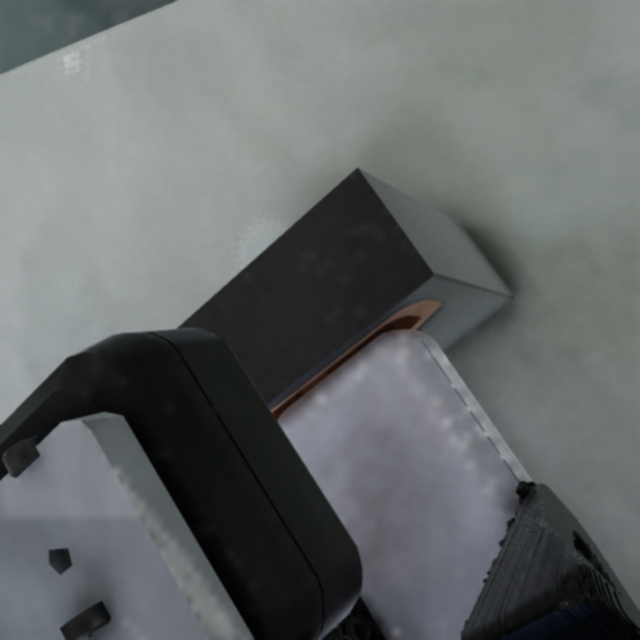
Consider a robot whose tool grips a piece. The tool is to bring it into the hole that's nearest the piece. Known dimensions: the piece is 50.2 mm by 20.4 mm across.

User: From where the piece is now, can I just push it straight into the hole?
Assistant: Not yet. Turn the piece 2.7 degrees clockwise, as seen from its back end. Move the piece 7.1 mm to the far side. Then guide it straight in.
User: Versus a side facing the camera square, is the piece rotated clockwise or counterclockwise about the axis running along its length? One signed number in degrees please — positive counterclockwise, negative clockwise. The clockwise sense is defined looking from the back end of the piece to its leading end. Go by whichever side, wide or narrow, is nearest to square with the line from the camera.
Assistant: 24.7
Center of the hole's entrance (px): (339, 373)
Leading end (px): (337, 372)
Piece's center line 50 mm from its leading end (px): (446, 544)
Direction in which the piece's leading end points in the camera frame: [-0.52, -0.81, 0.29]
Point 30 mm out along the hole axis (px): (400, 470)
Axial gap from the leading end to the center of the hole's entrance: 0.9 mm
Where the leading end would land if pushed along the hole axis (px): (335, 369)
